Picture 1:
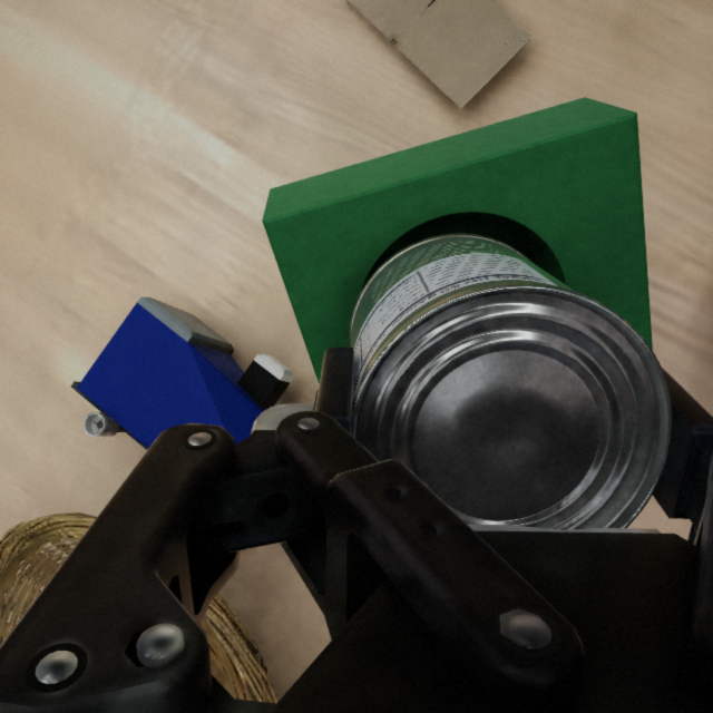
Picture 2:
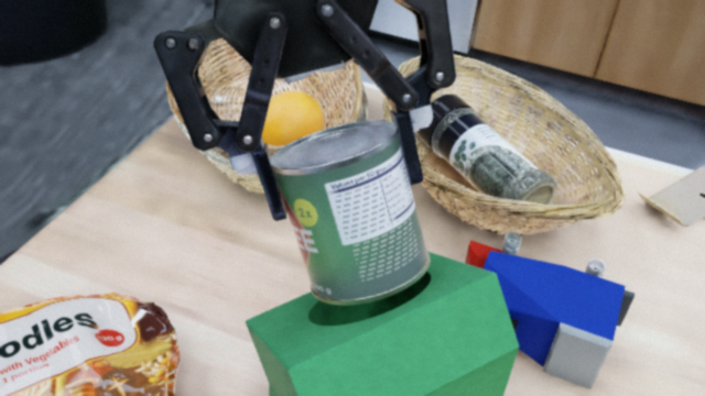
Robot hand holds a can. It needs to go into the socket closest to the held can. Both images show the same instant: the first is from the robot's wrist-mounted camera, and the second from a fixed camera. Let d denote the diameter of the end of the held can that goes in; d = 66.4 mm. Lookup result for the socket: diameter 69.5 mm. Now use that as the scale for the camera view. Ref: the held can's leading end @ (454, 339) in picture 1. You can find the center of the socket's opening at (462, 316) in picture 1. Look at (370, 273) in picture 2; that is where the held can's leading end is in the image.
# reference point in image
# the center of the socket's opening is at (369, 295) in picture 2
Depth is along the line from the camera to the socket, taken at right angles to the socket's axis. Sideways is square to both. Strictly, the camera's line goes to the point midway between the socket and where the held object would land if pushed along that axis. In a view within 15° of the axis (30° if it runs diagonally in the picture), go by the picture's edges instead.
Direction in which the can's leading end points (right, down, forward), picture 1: [-0.01, -0.32, 0.95]
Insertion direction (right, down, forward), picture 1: [-0.06, -0.46, 0.89]
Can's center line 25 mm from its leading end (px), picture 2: (358, 232)
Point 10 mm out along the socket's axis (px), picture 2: (363, 278)
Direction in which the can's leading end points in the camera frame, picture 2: [0.26, 0.91, 0.33]
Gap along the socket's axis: 10.6 mm
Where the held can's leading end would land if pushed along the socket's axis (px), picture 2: (376, 291)
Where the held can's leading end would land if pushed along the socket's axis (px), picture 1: (447, 324)
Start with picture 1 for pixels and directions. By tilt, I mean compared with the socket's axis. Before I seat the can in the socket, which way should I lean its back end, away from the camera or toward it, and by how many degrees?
Away from the camera, by 9.2 degrees.
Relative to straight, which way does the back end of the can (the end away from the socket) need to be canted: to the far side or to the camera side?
Far side
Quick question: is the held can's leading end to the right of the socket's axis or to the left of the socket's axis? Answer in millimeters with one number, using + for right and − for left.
-5.4
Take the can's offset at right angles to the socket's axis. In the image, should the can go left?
No
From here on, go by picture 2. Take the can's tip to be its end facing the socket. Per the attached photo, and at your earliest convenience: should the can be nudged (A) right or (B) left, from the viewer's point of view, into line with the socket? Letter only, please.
B
